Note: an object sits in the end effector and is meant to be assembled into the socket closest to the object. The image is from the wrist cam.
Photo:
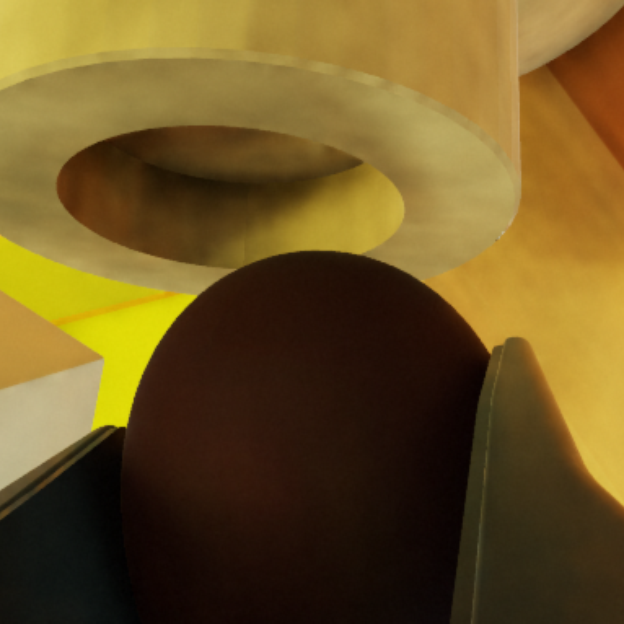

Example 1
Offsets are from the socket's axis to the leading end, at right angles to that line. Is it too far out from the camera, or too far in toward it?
Too far in toward the camera, 6 mm.

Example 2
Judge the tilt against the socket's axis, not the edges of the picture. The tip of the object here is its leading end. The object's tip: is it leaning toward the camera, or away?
toward

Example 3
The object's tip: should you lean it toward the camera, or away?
away

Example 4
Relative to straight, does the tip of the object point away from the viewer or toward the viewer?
toward

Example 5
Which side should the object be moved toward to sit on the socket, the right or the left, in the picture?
left

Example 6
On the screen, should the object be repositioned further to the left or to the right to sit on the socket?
It should be repositioned further to the left.

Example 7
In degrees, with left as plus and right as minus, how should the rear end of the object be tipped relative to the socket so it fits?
+12°

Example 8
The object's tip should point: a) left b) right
b
